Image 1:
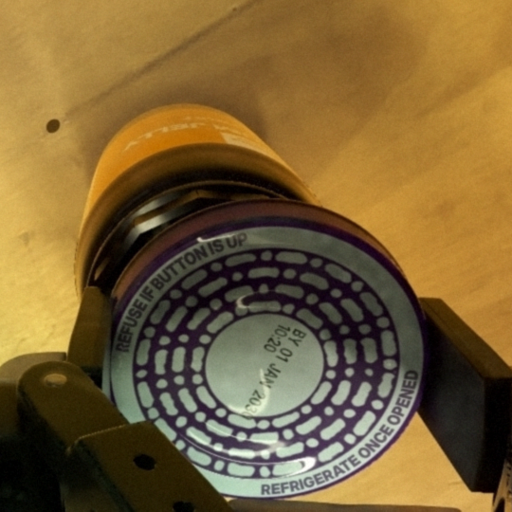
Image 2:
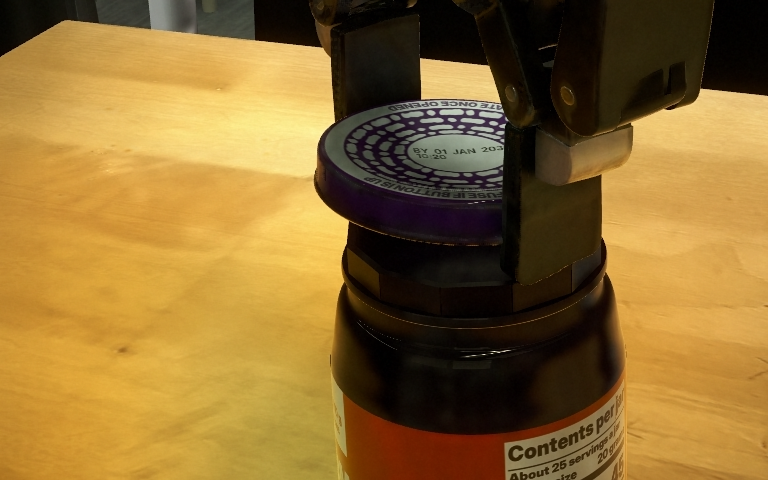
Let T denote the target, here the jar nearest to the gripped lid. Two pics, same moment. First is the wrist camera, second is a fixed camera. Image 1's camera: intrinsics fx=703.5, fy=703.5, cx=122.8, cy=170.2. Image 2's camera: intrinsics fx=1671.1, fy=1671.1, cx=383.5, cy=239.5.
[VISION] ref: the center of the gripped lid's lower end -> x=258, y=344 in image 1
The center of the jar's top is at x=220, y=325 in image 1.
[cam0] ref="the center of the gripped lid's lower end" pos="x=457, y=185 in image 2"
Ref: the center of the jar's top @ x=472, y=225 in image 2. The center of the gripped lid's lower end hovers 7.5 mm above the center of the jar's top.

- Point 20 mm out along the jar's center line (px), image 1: x=233, y=368
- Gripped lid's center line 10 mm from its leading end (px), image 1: x=265, y=371
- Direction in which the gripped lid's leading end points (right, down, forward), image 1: [0.03, -0.30, 0.95]
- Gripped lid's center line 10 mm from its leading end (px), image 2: x=459, y=145
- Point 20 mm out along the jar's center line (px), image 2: x=469, y=146
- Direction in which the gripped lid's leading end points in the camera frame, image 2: [-0.03, 0.90, 0.43]
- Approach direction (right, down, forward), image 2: [0.06, 0.89, 0.46]
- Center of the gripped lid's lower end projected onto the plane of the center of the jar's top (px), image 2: x=458, y=213
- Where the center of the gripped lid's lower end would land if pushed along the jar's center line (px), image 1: x=252, y=329

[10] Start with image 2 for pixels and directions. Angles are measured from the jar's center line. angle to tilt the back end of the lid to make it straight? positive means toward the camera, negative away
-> +2°

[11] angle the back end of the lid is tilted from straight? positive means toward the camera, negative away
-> -2°

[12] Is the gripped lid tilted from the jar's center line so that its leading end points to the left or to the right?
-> Left

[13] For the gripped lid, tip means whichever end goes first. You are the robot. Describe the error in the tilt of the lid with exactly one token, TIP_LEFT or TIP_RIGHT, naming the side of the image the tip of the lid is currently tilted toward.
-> TIP_LEFT

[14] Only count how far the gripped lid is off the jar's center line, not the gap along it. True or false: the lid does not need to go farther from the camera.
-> True

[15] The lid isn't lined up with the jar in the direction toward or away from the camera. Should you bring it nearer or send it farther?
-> Nearer
